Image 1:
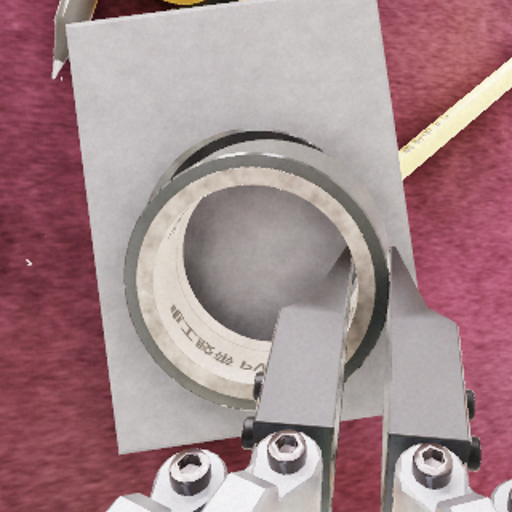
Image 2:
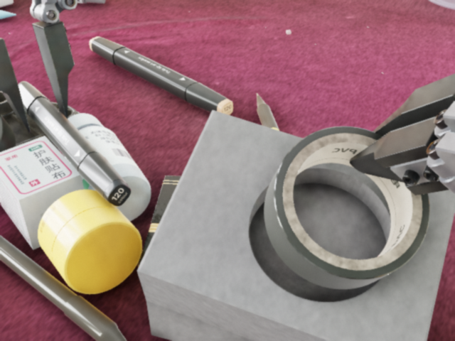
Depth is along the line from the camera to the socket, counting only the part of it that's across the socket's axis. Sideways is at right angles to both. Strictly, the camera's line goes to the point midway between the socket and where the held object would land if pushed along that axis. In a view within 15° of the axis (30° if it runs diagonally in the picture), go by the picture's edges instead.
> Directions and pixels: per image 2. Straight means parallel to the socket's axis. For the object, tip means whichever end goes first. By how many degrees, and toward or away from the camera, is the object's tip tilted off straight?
7 degrees, away from the camera.

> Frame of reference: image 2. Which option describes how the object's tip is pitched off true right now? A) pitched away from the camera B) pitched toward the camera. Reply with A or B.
A

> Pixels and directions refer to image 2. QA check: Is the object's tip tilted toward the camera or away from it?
The tip is tilted 7° away from the camera.

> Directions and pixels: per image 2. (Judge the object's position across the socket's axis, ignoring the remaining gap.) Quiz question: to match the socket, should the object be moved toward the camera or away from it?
Toward it

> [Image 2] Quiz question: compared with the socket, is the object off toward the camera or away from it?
Away from it

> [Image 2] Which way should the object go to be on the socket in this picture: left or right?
left

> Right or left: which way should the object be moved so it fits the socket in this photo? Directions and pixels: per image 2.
left

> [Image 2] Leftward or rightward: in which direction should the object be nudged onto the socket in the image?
Leftward

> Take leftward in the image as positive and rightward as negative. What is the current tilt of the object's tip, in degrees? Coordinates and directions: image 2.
9°
